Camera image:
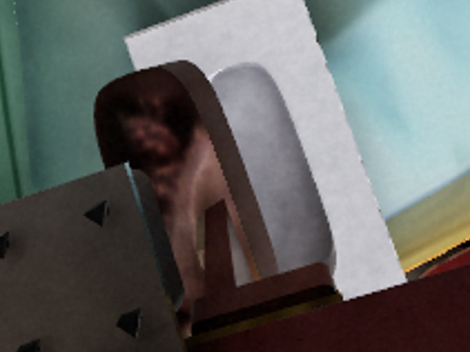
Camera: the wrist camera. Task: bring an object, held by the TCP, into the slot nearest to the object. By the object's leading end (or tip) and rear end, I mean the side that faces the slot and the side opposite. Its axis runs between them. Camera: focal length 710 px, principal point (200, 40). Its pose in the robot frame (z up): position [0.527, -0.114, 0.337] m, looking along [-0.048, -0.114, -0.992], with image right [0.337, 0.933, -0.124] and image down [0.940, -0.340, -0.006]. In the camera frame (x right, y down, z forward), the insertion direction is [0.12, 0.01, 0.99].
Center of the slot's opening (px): (268, 176)
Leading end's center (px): (204, 191)
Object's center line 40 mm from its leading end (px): (180, 230)
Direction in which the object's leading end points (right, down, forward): [0.15, -0.02, 0.99]
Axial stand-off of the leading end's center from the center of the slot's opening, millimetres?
Hard to tell from nearly end-on: probably 24 to 50 mm. A look from the side would settle it.
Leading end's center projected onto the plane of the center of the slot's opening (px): (216, 170)
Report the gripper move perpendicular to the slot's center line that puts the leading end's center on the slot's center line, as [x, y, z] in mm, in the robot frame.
[7.8, 16.2, 0.0]
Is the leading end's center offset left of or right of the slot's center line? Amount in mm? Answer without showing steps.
Left, 17.9 mm
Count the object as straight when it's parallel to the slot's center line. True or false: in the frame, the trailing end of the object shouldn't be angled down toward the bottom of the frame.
True
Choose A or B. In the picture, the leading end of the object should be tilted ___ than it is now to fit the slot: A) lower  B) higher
A
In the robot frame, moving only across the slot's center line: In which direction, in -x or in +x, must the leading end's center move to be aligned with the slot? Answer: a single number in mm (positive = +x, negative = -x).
+7.8
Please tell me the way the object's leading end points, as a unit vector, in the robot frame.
[-0.02, 0.04, -1.00]
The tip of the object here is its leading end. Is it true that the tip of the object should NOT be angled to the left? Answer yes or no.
no
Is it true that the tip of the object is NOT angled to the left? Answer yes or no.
yes
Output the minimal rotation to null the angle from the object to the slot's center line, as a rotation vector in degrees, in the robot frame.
[-2, -1, 0]
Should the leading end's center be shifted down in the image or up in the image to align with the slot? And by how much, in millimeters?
Down, 1.9 mm
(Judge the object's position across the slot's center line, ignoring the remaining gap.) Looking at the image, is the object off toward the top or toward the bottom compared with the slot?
It's off toward the top of the image.
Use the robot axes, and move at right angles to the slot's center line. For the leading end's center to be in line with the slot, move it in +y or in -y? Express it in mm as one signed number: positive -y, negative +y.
-16.2
